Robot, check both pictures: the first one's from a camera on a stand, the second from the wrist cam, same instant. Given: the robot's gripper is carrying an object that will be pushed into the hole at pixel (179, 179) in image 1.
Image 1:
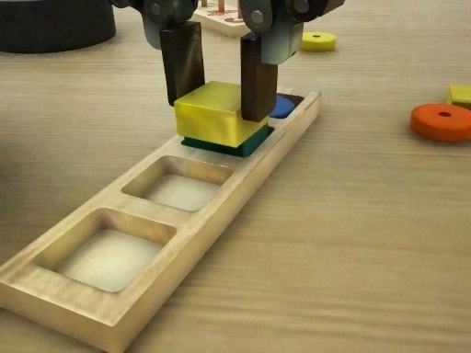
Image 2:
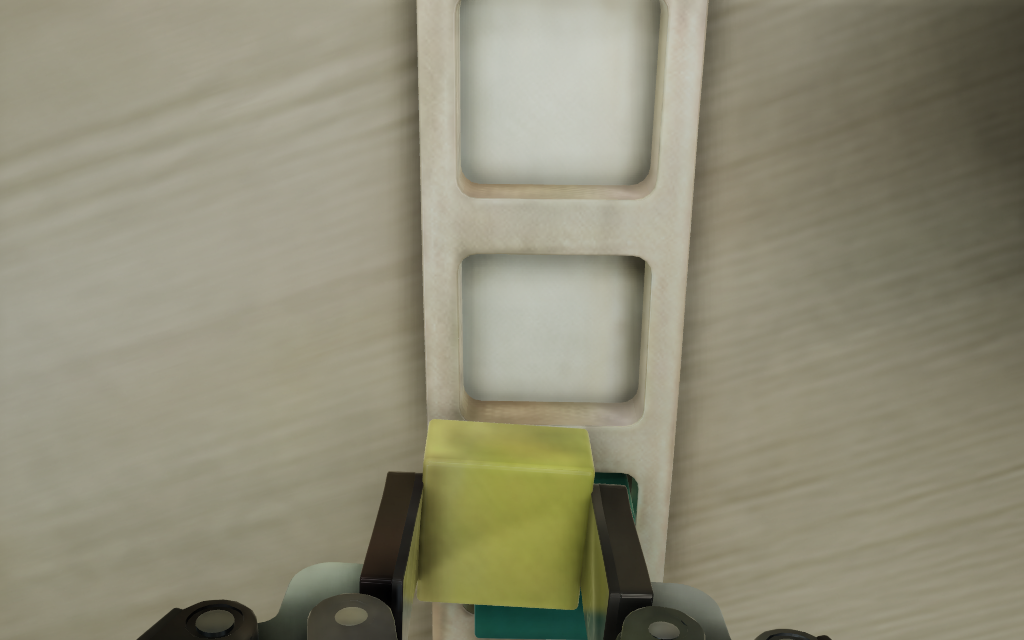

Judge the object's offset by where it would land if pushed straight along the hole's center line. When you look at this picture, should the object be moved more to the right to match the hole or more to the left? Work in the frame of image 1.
left

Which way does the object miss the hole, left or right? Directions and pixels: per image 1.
right

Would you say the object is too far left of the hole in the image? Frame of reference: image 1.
No

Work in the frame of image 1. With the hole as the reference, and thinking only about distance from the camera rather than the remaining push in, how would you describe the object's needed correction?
Closer to the camera

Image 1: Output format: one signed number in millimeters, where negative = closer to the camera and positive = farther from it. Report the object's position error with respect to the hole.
17.3

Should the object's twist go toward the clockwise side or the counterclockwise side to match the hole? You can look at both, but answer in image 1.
counterclockwise

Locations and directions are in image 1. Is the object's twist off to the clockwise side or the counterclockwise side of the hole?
clockwise
